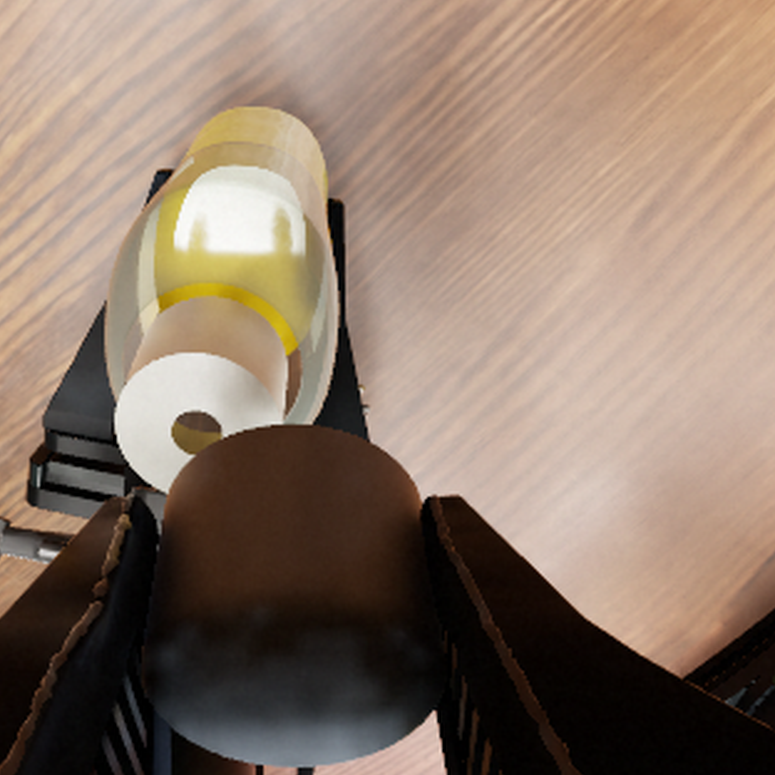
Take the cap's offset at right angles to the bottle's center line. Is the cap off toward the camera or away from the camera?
toward the camera
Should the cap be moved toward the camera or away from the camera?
away from the camera
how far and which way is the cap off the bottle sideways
14.8 mm right
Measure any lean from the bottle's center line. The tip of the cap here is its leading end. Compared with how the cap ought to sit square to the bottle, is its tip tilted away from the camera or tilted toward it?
Toward it
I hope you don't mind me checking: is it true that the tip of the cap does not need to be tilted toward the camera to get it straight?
Yes
